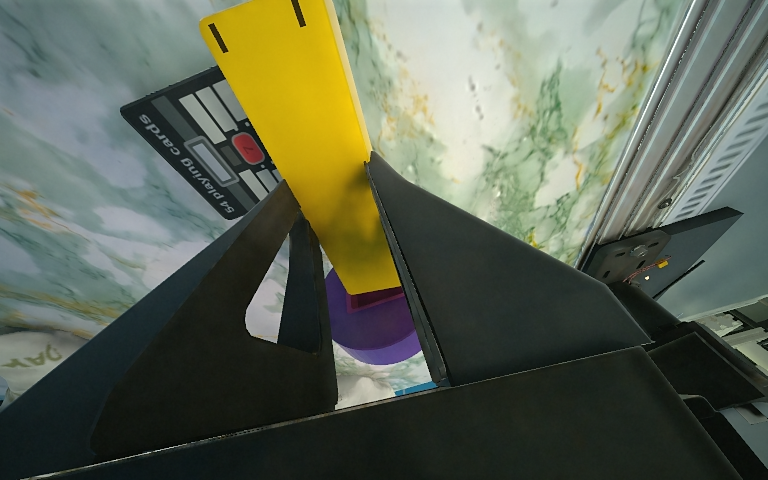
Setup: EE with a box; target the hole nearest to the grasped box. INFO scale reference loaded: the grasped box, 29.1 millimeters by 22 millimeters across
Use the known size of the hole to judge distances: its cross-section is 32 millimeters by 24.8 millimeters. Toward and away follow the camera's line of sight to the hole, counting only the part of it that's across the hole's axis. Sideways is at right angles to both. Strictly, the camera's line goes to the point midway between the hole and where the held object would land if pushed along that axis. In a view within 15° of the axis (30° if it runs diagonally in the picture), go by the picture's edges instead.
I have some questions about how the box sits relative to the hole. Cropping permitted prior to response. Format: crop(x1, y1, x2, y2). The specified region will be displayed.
crop(170, 20, 500, 350)
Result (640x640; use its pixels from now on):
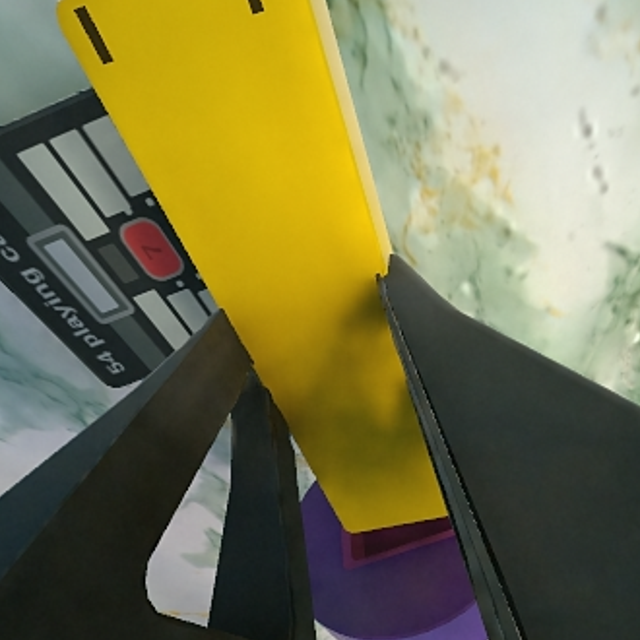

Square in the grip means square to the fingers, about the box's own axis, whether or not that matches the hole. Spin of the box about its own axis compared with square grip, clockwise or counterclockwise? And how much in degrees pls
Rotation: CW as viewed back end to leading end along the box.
5° clockwise

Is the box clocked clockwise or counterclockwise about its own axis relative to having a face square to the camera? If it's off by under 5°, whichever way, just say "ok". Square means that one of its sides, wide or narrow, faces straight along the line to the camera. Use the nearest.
clockwise

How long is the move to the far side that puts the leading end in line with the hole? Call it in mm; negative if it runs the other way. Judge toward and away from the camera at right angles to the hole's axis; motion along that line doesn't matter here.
6.4
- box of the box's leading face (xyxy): [347, 456, 455, 536]
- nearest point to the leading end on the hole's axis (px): [383, 484]
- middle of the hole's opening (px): [398, 510]

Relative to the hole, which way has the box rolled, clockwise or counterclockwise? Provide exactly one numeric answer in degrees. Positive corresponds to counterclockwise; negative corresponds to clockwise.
-7

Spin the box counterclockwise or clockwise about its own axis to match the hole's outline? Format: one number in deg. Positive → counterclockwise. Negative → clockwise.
7
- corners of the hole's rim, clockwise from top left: [347, 496], [439, 465], [457, 527], [351, 562]
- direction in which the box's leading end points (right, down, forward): [0.23, 0.73, 0.64]

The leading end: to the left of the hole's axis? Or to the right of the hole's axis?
right

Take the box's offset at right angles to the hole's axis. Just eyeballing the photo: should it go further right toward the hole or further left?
It should go further left.
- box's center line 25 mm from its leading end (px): [373, 428]

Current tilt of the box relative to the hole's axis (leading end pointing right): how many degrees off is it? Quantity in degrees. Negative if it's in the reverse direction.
-5

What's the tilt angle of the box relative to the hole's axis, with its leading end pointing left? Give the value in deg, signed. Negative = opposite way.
5
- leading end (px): [399, 494]
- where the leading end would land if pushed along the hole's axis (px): [414, 520]
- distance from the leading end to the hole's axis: 6.9 mm
